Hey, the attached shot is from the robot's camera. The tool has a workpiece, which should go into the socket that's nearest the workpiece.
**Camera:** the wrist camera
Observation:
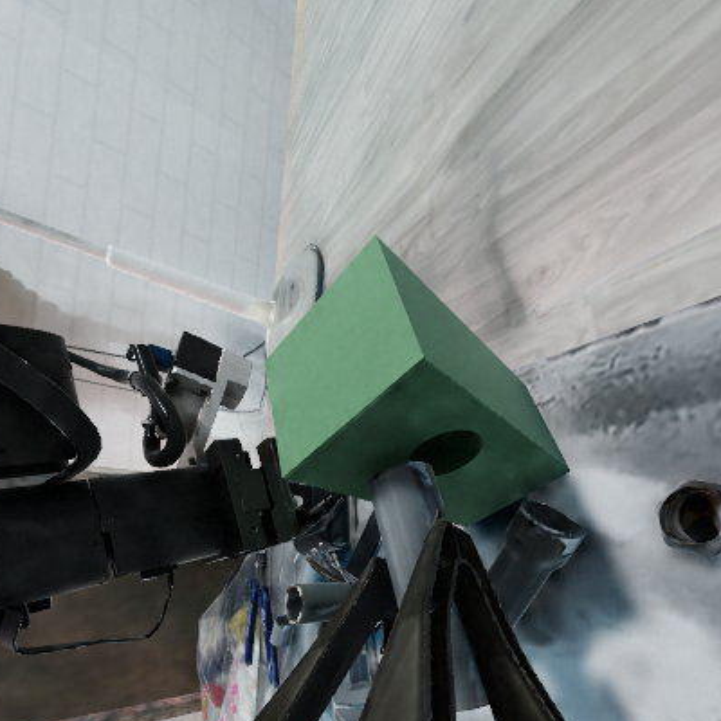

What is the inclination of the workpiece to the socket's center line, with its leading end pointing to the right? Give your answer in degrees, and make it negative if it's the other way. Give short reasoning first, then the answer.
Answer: Leading end at [399, 475]
50 mm back along its center line: [442, 628]
If it were straight, that would be at [445, 625]
The difference has a component of 4.9 px to the left
At about 3.51 px/mm, that's 4.9 / 3.51 = 1.4 mm
Its rear end leans asin(1.4 / 50) = 2° that way, so its leading end points to the right
=> 2
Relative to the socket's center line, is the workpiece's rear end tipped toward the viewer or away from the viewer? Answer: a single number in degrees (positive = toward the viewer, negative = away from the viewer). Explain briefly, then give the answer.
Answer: If it were straight, the workpiece would be seen about 61° from end-on
It's seen about 67° from end-on
Its rear end leans 67 - 61 = 6° away from the viewer, so its leading end points toward the viewer
=> -6
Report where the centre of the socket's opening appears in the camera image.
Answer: [445, 455]
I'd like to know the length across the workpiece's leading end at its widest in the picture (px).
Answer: 66
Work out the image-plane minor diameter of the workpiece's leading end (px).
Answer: 26
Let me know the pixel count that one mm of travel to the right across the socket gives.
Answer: 3.0
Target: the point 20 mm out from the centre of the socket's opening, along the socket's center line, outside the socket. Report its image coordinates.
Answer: [464, 506]
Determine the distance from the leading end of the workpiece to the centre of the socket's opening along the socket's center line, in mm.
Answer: 2.7
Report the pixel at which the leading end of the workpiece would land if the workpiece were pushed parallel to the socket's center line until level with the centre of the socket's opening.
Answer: [397, 468]
